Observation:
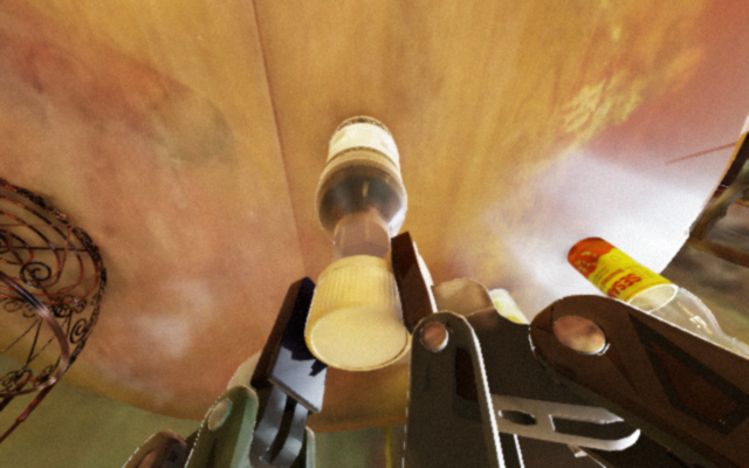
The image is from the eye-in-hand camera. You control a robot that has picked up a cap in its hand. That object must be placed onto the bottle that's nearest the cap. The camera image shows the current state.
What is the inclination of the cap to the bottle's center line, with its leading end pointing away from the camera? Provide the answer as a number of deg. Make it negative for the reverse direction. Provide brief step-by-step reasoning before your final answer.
If it were straight, the cap would be seen about 46° from end-on
It's seen about 45° from end-on
Its rear end leans 46 - 45 = 1° nearer to the camera, so its leading end points further from the camera
Answer: 1
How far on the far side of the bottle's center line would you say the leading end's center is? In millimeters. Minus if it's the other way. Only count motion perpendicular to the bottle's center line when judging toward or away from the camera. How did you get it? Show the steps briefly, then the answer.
Leading end at (362, 292), bottle at (365, 267)
Gap along the axis ≈ 11.7 mm
Pushed straight on, it lands at (361, 271)
Its miss has a component of 3.7 px further from the camera
Scale that way ≈ 1.92 px/mm
Offset = 3.7 / 1.92 = 1.9 mm
Answer: 1.9
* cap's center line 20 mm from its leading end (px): (361, 342)
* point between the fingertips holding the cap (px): (359, 275)
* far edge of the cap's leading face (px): (362, 323)
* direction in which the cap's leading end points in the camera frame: [-0.04, -0.51, 0.86]
